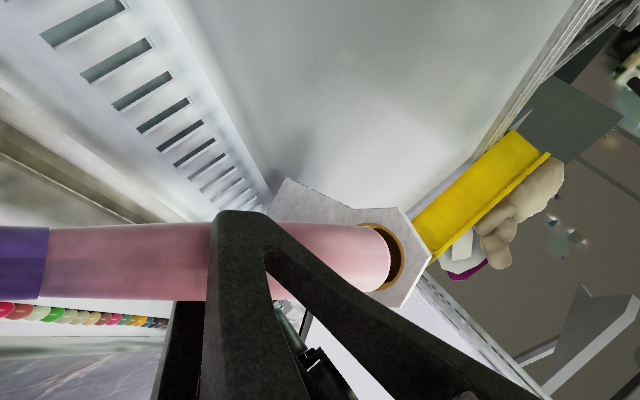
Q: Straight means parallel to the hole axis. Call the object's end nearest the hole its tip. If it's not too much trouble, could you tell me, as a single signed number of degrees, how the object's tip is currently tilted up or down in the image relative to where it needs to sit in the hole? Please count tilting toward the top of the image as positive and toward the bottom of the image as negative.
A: +2.0°
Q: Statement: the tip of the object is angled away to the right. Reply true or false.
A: true
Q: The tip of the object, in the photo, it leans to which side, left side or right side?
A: right
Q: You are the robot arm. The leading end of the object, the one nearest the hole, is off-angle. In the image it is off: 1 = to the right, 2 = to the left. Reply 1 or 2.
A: 1
